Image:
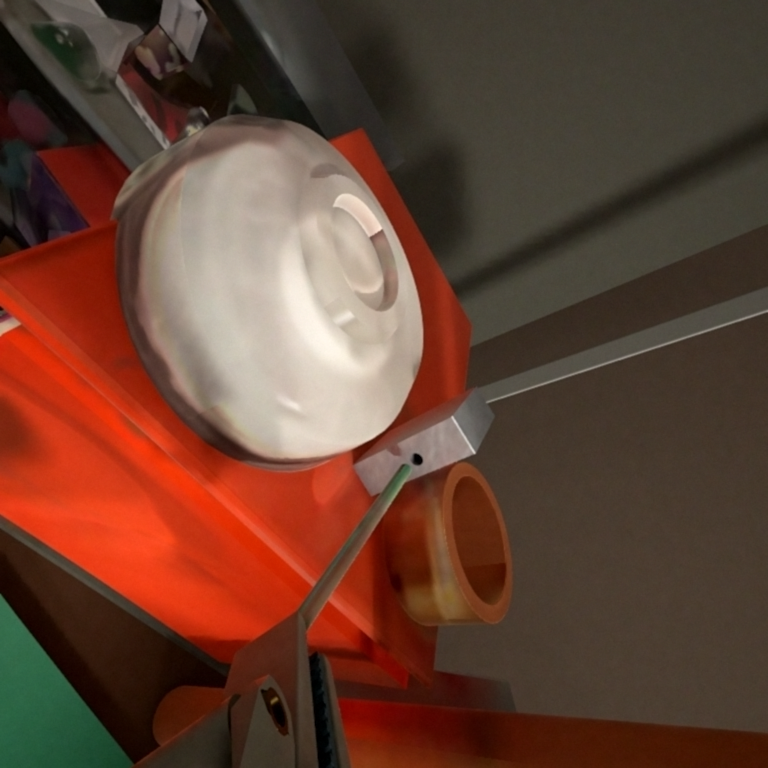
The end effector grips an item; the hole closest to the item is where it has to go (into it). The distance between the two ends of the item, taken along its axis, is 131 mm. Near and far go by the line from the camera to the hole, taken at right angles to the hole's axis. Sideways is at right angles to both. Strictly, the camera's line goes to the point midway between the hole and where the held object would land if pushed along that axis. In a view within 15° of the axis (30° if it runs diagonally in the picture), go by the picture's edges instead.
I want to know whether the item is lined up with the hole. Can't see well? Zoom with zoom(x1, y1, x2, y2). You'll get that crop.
zoom(360, 420, 460, 520)
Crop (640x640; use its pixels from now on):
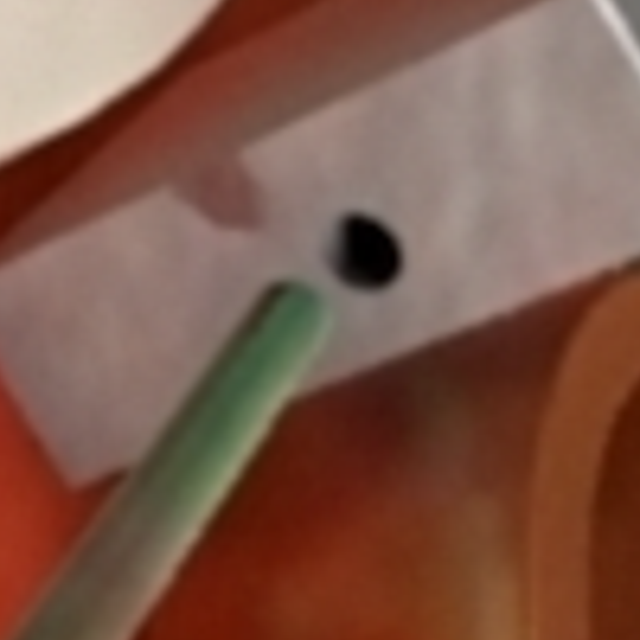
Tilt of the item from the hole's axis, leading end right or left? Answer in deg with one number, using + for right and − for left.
-3
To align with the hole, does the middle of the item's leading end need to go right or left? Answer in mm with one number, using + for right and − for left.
1.3
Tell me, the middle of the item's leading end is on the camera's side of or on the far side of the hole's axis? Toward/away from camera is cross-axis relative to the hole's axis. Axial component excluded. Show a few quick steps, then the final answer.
Leading end at (293, 311), hole at (362, 252)
Gap along the axis ≈ 7.2 mm
Pushed straight in, it lands at (325, 272)
Its miss has a component of 39.4 px away from the camera
Scale that way ≈ 9.29 px/mm
Offset = 39.4 / 9.29 = 4.2 mm
Final answer: Far side
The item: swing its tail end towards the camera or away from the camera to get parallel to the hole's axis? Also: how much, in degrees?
1° towards
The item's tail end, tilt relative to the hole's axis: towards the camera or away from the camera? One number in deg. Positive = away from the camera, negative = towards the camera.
1
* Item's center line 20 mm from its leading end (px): (204, 443)
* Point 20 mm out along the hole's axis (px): (272, 364)
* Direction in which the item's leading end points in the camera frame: [0.40, -0.33, 0.85]
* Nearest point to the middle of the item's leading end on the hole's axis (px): (331, 290)
